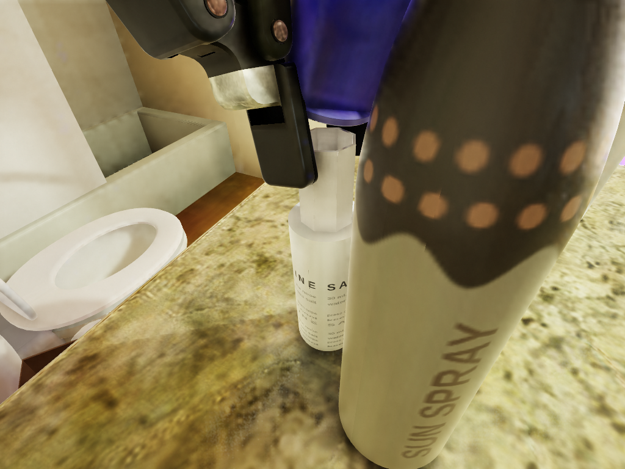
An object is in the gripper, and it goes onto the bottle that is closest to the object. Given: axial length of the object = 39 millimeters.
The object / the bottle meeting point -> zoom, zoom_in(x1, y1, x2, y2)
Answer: zoom_in(240, 10, 490, 260)
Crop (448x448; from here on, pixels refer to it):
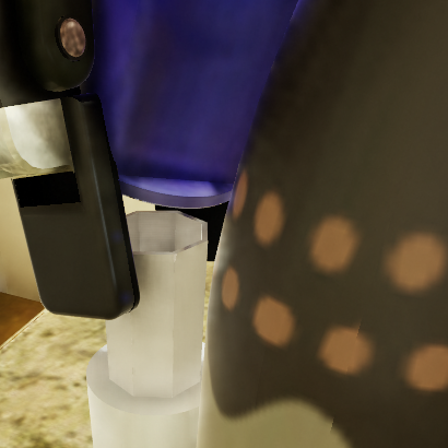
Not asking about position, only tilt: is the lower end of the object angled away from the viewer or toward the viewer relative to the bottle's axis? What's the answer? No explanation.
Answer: away
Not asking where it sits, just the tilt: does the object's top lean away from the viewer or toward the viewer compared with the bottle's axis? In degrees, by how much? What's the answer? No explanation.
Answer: toward, 6.9 deg
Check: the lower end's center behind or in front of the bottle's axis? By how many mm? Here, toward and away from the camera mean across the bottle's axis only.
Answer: in front, 0.3 mm
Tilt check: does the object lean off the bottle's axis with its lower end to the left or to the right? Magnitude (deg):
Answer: left, 13.9 deg
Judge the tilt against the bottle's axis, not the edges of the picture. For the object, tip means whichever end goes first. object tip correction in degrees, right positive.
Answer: 13.9
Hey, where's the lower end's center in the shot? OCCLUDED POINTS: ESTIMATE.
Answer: (155, 161)
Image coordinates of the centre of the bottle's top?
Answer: (154, 231)
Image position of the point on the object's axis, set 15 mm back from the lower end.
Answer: (175, 79)
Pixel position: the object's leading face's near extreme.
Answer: (152, 205)
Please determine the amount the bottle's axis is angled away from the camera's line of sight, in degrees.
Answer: 66.5 deg
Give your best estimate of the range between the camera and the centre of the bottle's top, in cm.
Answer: 13.0 cm
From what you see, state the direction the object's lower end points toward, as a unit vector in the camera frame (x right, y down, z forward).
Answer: [-0.21, 0.67, 0.71]
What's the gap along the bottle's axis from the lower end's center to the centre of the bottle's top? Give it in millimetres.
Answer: 14.4 mm
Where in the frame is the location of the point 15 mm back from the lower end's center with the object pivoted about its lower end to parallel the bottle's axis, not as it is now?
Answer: (155, 74)
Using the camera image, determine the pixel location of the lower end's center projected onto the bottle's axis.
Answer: (154, 160)
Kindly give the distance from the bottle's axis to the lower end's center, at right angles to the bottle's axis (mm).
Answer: 0.4 mm
